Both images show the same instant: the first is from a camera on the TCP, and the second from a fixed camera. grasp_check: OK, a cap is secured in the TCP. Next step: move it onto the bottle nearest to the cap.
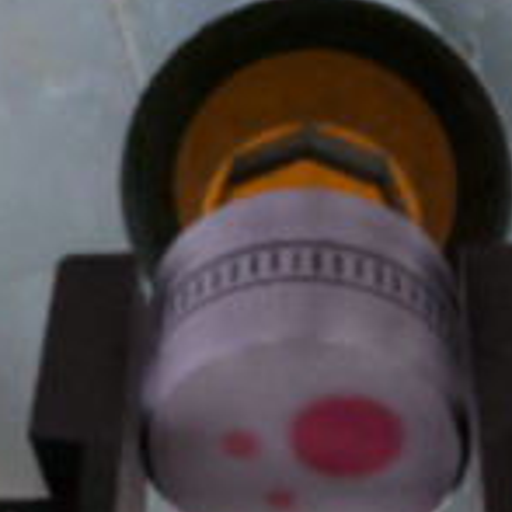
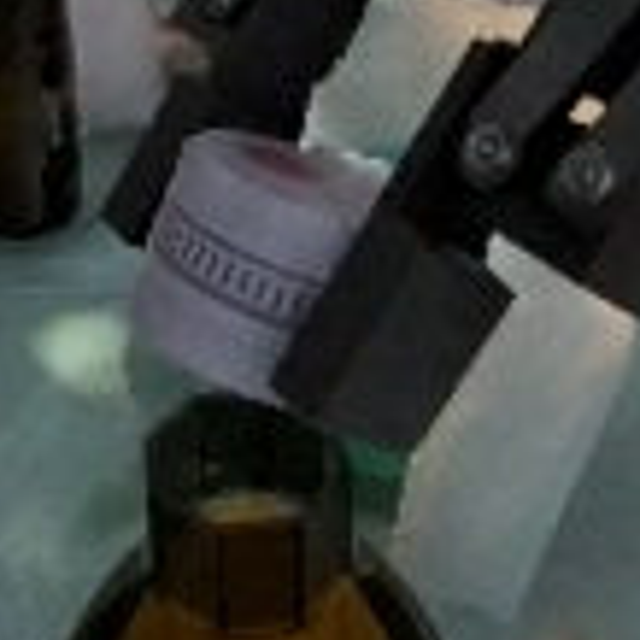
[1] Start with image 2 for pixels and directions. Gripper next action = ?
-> Tilt the cap's tail end 22° left and 14° towards the camera, pivoting on its leading end. Move the cap 1 mm left. Then guide it straight on.
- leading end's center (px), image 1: (303, 311)
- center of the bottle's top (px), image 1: (306, 259)
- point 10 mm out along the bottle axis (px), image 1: (304, 283)
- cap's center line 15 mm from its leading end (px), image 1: (303, 425)
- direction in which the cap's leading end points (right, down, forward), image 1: [0.07, -0.55, 0.83]
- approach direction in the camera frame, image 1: [0.11, -0.14, 0.98]
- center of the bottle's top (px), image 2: (246, 453)
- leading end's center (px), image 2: (255, 340)
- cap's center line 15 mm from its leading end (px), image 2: (305, 210)
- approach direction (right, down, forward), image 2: [0.02, 0.93, 0.37]
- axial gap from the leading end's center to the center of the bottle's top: 14 mm
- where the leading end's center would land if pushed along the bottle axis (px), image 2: (259, 447)
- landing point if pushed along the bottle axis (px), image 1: (307, 275)
